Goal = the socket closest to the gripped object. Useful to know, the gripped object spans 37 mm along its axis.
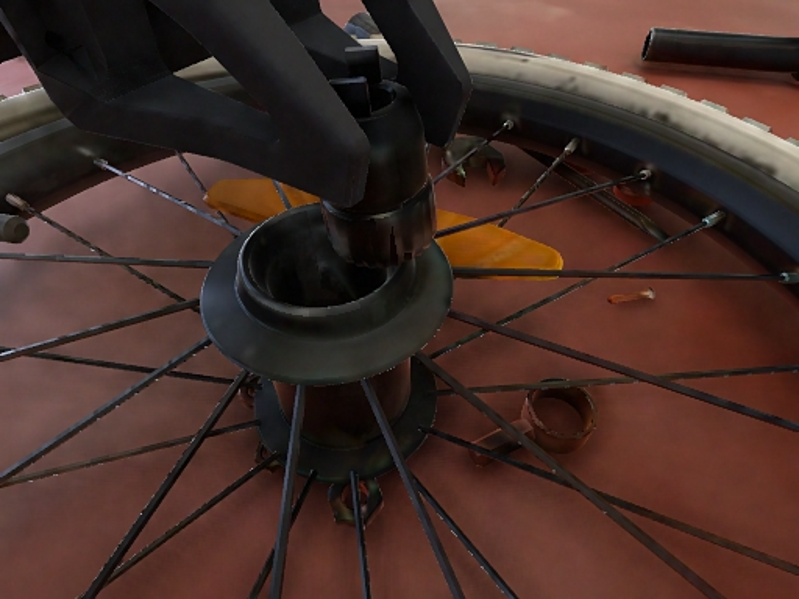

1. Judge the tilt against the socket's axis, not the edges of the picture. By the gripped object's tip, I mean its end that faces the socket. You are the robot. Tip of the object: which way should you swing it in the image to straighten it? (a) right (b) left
b
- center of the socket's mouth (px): (324, 249)
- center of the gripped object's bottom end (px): (384, 236)
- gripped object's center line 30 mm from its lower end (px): (361, 103)
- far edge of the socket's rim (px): (323, 204)
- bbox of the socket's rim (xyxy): [246, 204, 400, 306]
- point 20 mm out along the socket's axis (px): (312, 171)
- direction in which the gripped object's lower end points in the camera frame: [0.11, 0.68, 0.72]
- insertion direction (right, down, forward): [0.00, 0.68, 0.73]
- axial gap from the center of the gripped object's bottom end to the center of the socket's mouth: 2.9 mm
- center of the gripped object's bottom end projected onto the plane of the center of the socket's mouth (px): (384, 246)
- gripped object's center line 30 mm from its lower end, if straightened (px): (380, 103)
